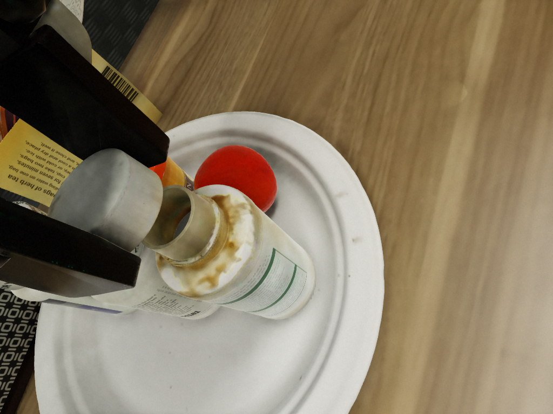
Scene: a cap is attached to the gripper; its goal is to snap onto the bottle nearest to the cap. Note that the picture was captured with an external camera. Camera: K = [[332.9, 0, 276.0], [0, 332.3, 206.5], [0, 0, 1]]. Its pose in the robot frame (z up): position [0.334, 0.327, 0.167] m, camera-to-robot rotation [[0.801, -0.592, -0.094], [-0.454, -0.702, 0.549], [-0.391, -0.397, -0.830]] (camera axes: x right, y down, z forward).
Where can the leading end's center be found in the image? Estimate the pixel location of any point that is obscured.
[123, 214]

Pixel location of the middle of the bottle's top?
[164, 215]

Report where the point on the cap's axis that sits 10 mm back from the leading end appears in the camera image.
[89, 196]

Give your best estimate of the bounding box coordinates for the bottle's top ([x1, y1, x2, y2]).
[136, 184, 193, 249]

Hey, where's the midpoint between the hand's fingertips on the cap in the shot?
[130, 215]

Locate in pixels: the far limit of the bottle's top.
[143, 205]

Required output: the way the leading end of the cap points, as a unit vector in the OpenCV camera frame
[0.44, 0.45, 0.78]

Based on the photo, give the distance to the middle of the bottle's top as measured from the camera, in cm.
10.7 cm

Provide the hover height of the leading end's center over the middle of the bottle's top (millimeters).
15 mm

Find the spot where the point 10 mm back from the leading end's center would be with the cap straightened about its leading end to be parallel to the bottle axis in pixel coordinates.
[90, 198]

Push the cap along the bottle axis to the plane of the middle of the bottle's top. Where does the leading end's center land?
[162, 233]

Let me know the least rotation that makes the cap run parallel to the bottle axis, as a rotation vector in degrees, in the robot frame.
[5, 1, 0]

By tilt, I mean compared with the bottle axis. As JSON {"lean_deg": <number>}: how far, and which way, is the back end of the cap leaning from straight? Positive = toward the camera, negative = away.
{"lean_deg": -4.9}

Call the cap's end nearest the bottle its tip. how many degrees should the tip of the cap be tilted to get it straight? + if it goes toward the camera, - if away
-4.9°

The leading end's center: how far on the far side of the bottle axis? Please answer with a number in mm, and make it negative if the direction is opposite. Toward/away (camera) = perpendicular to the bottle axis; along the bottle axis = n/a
-3

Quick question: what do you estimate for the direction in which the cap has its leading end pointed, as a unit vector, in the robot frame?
[0.02, -0.09, -1.00]

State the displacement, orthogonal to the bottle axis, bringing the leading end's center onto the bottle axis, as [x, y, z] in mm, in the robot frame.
[2.7, 5.2, 0.0]

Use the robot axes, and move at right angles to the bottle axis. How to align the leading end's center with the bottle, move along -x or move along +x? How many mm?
+x, 3 mm
